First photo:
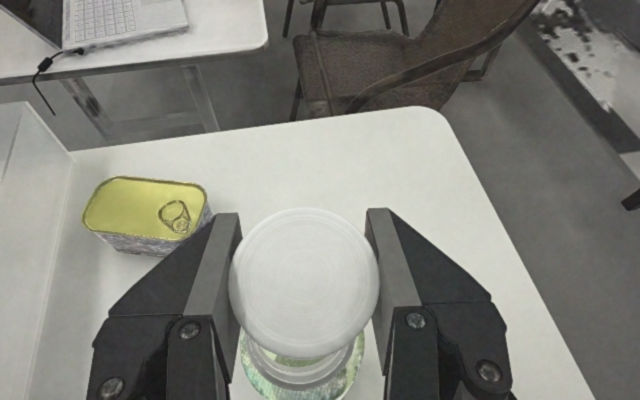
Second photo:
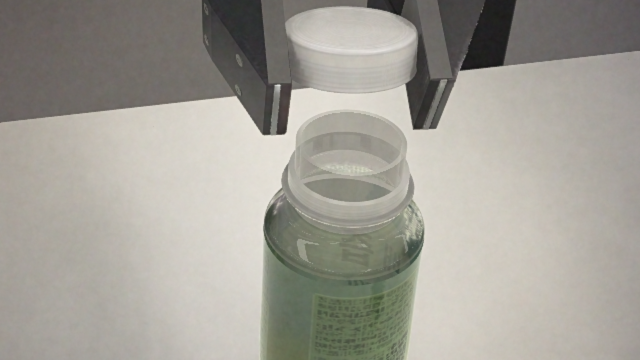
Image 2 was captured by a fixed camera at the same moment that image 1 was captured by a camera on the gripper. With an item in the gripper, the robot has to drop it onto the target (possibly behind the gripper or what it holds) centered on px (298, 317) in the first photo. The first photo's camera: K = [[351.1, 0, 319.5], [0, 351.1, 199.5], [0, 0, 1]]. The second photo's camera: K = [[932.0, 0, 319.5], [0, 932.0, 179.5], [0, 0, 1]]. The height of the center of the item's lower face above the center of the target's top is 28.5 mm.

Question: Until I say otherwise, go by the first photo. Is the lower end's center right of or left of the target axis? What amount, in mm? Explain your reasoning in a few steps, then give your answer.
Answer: Lower end at (305, 283), target at (298, 317)
Gap along the axis ≈ 28.5 mm
Pushed straight on, it lands at (307, 311)
Its miss has a component of 8.9 px right
Scale that way ≈ 2.86 px/mm
Offset = 8.9 / 2.86 = 3.1 mm
Final answer: Right, 3.1 mm

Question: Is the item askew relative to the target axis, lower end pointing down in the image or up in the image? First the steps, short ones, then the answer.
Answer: Lower end at (305, 283)
10 mm back along its center line: (304, 277)
If it were straight, that would be at (304, 270)
The difference has a component of 6.1 px down in the image
At about 3.71 px/mm, that's 6.1 / 3.71 = 1.6 mm
Its top leans asin(1.6 / 10) = 9° that way, so its lower end points up in the image
Final answer: Up

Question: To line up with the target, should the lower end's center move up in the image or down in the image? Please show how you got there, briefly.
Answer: Lower end at (305, 283), target at (298, 317)
Gap along the axis ≈ 28.5 mm
Pushed straight on, it lands at (307, 311)
Its miss has a component of 6.4 px up in the image
Scale that way ≈ 2.91 px/mm
Offset = 6.4 / 2.91 = 2.2 mm
Final answer: Down

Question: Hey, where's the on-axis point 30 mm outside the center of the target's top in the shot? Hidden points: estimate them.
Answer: (293, 289)

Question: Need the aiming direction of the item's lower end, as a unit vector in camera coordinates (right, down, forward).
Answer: [-0.02, 0.39, 0.92]

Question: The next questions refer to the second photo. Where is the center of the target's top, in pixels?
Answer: (351, 141)

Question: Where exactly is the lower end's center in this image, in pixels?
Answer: (348, 66)

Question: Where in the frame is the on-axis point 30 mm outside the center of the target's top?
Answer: (358, 57)

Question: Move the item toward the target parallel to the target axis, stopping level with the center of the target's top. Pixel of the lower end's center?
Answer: (342, 145)

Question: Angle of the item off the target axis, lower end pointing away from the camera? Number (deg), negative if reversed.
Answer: -9

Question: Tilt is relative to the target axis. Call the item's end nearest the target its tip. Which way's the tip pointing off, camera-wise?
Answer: Toward the camera.
